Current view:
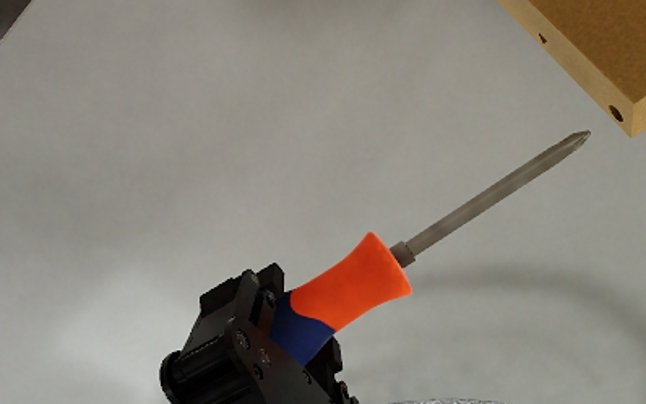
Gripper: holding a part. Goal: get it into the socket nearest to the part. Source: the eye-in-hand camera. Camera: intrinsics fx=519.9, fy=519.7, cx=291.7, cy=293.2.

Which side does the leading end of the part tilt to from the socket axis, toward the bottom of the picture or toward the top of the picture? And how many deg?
down, 1 deg

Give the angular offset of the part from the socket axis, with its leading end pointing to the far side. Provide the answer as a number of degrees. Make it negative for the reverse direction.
9

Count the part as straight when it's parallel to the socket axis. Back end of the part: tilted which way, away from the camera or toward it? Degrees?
Toward the camera, 9°
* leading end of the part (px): (589, 132)
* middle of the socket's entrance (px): (616, 113)
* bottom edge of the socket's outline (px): (622, 122)
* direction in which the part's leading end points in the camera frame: [0.81, -0.55, -0.19]
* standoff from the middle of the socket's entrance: 10 mm
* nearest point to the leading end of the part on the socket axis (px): (588, 132)
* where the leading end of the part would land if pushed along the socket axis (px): (616, 113)
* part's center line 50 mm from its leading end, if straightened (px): (466, 215)
